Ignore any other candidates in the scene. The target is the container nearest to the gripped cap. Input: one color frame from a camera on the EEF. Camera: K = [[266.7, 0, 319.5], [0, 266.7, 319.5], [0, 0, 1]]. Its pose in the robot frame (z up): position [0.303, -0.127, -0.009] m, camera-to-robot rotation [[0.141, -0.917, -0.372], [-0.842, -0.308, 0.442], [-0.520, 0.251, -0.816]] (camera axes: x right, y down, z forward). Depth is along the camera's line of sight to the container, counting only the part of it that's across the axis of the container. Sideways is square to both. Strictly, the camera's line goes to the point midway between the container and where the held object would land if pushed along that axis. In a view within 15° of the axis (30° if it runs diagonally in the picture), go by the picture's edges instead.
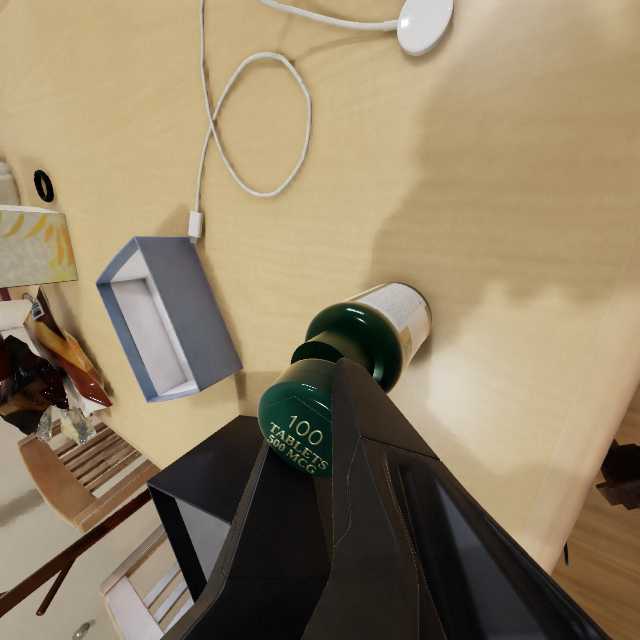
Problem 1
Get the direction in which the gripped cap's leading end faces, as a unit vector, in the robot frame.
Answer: [0.08, 0.17, -0.98]
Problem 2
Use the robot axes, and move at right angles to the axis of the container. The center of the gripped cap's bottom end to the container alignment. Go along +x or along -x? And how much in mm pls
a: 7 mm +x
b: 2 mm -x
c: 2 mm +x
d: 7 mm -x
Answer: a
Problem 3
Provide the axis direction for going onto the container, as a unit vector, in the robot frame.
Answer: [0.00, 0.00, -1.00]
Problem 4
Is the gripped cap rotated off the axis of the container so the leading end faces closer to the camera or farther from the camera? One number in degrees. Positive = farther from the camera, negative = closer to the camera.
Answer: +0.9
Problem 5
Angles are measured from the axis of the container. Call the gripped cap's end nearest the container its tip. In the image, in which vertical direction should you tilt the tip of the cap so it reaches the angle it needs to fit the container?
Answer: Down
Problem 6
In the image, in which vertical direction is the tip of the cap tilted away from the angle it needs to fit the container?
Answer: Up
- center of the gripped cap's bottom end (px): (324, 402)
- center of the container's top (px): (320, 377)
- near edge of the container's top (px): (343, 355)
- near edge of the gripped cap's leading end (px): (355, 375)
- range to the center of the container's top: 11.0 cm
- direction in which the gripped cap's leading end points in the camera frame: [0.38, -0.37, 0.85]
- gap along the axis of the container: 4 mm
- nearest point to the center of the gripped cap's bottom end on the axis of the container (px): (315, 382)
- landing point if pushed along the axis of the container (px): (329, 396)
